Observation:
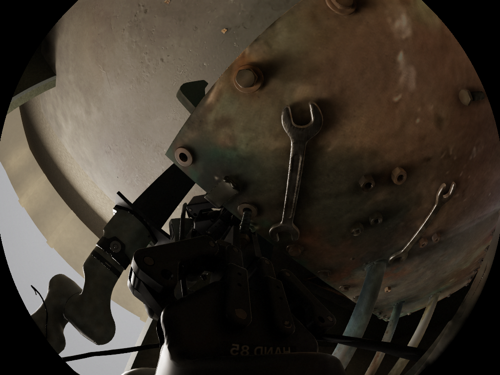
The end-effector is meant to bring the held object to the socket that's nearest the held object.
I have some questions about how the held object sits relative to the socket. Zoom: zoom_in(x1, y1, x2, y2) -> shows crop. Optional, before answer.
zoom_in(200, 170, 300, 270)
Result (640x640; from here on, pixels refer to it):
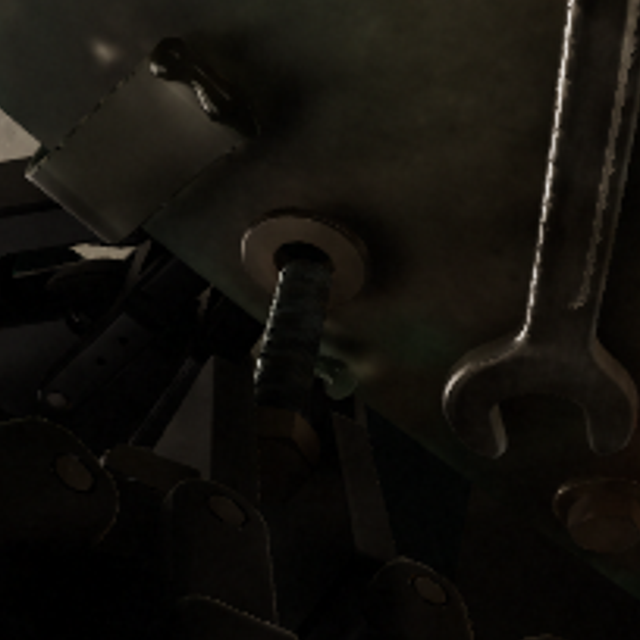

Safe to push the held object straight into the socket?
Not yet. Tilt the held object's back end 4° to the left and 9° further from the camera, pivoting on its leading end. Shift the held object 1.2 mm to the left and 1.9 mm further from the camera. Then guide it straight in.
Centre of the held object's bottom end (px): x=306, y=277
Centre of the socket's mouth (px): x=304, y=264
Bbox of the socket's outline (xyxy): [273, 241, 334, 286]
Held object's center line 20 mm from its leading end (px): x=289, y=352
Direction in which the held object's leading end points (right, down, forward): [0.12, -0.48, 0.87]
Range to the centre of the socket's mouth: 20.1 cm
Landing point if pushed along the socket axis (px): x=312, y=259
